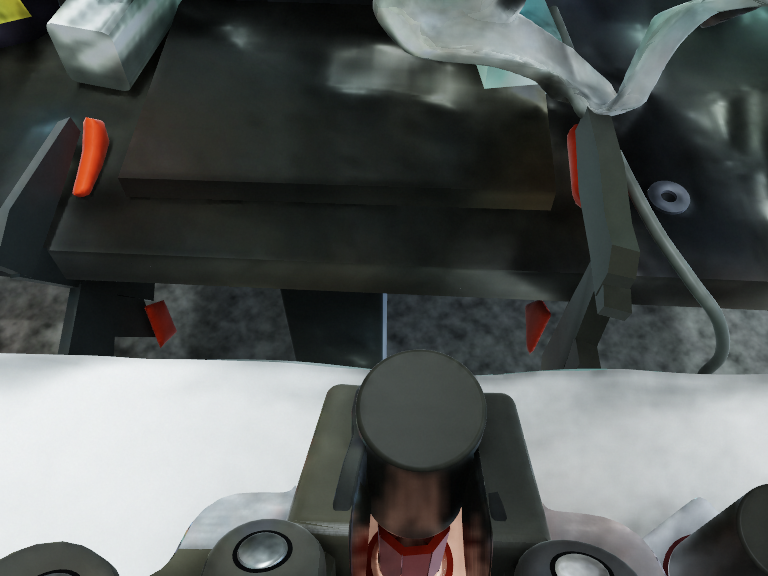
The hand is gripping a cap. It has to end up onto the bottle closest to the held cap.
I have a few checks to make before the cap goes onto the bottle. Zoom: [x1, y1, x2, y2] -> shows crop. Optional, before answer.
[290, 336, 530, 576]
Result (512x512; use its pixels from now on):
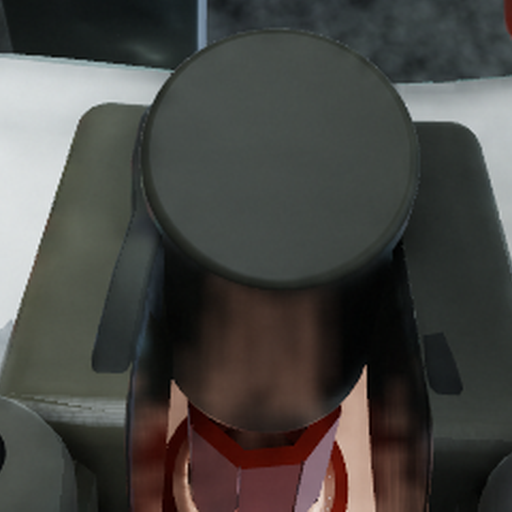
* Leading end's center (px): (264,324)
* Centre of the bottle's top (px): (263,388)
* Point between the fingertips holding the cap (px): (272,228)
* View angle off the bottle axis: 15.8°
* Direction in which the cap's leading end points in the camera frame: [0.01, 0.54, 0.84]
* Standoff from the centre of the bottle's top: 2.5 mm
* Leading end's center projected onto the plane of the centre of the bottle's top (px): (263,334)
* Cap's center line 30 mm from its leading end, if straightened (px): (278,171)
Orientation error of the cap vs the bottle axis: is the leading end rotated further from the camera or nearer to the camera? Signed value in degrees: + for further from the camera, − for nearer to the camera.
1.0
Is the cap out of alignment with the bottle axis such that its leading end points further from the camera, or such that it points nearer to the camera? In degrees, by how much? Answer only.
Further, 1.0°
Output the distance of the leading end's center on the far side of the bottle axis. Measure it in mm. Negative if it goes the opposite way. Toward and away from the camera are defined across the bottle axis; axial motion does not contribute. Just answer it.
4.2
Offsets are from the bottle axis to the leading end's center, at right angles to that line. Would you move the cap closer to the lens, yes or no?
Yes
